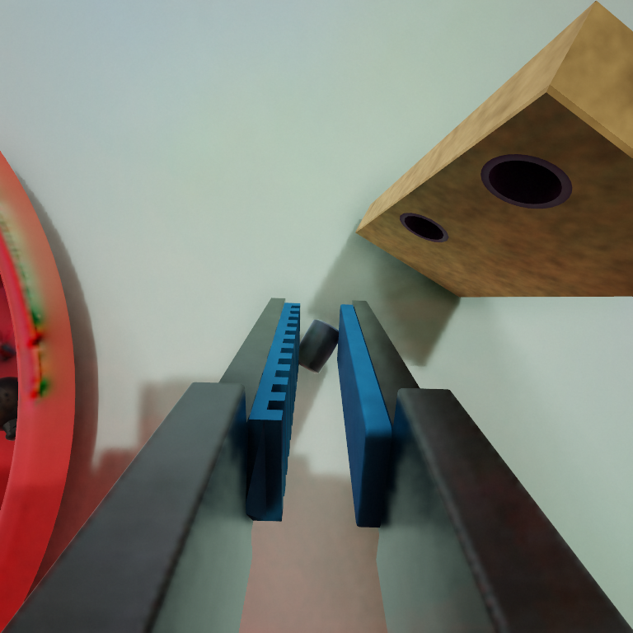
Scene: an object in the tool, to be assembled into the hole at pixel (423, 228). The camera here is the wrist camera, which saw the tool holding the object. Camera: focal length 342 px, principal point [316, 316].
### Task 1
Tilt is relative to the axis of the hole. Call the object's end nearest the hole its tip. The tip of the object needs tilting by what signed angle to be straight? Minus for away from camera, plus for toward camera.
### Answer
+7.1°
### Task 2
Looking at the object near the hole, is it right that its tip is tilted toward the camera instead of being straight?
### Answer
No
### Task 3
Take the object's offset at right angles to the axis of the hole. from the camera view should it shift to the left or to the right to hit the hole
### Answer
to the right
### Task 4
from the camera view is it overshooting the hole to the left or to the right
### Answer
to the left
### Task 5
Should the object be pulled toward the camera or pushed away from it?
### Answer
pulled
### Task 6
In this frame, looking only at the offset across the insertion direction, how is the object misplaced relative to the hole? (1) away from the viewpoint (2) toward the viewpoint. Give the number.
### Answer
1
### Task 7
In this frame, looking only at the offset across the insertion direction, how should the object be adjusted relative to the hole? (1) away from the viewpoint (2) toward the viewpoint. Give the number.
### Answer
2
